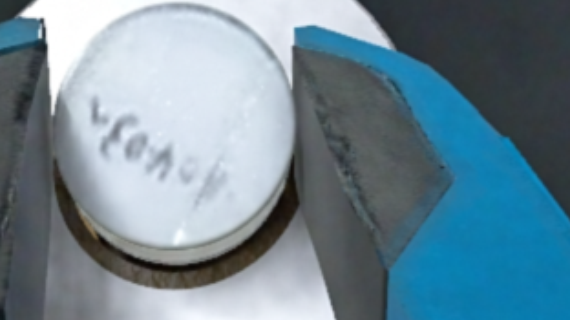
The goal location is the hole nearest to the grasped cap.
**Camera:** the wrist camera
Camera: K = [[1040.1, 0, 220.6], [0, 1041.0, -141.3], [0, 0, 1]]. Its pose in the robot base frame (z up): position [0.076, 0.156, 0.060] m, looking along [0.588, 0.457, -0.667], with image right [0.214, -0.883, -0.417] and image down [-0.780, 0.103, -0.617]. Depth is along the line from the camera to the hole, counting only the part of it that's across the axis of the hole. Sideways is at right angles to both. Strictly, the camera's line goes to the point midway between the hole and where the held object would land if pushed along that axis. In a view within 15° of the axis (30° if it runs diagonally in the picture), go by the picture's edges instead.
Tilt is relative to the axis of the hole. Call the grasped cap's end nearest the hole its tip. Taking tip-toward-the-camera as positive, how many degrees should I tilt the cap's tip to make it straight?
12.2 degrees

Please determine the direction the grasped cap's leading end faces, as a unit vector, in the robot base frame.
[0.23, 0.47, -0.85]

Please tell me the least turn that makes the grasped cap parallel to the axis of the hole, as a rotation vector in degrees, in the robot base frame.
[-9, 8, 2]

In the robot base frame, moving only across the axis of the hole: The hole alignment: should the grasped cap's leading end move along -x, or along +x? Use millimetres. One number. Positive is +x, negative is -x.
-0.3

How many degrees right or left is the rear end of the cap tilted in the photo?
2.1° right.

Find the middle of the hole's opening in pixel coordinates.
(180, 151)

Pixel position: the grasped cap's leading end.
(177, 141)

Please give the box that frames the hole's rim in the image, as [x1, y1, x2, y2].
[68, 45, 293, 272]

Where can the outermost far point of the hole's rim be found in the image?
(137, 56)

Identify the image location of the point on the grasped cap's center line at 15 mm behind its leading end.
(175, 128)

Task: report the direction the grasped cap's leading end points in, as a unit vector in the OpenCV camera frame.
[-0.02, 0.40, 0.92]
